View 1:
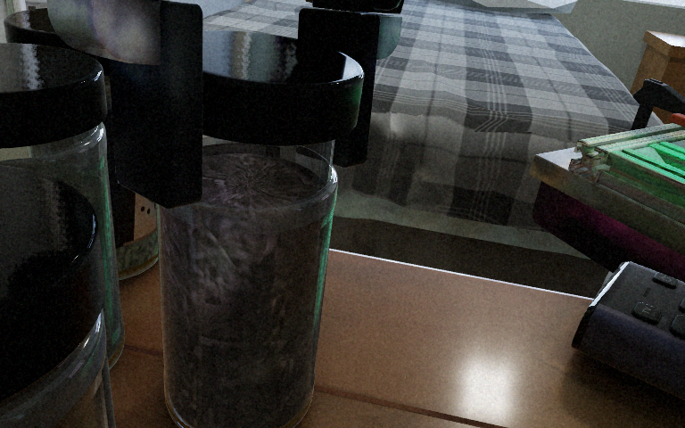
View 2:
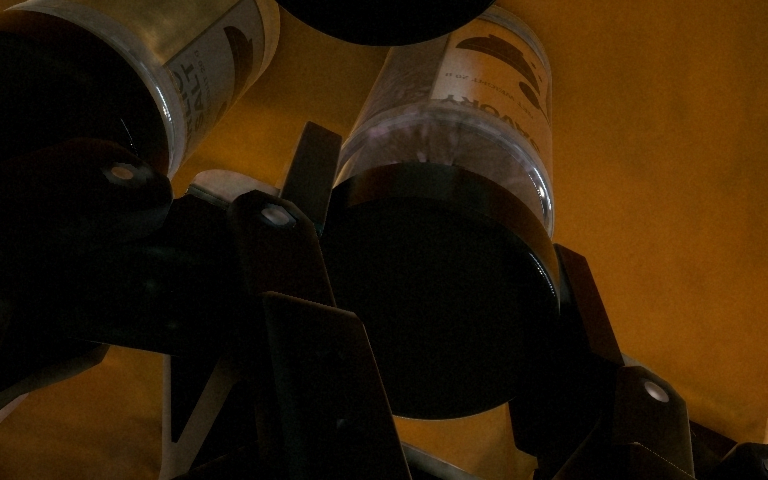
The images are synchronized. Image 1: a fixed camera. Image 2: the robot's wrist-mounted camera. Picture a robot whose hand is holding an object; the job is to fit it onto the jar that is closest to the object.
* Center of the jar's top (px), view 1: (248, 165)
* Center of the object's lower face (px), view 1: (258, 107)
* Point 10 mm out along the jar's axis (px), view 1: (249, 126)
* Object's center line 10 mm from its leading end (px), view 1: (262, 63)
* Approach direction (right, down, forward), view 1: [-0.11, 0.87, 0.48]
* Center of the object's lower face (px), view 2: (424, 277)
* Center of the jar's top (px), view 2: (434, 224)
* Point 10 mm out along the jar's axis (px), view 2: (427, 253)
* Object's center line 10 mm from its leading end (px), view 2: (417, 314)
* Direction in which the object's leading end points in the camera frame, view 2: [0.16, -0.55, 0.82]
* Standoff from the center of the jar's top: 15 mm
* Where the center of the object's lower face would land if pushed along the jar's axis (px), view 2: (434, 233)
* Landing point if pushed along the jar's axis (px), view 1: (256, 167)

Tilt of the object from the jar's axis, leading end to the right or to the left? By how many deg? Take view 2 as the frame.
Left, 1°

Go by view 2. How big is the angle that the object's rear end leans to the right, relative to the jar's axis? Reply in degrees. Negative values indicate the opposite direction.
1

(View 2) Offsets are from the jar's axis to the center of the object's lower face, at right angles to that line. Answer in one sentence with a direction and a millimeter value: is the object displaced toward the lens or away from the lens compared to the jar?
It is displaced 2 mm away from the lens.

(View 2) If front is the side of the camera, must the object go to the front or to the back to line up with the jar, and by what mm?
To the front, 2 mm.

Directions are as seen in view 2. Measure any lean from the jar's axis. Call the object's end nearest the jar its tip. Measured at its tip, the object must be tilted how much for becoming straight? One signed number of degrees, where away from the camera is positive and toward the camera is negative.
+2°

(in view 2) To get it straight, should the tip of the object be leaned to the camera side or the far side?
Lean it 2° to the far side.
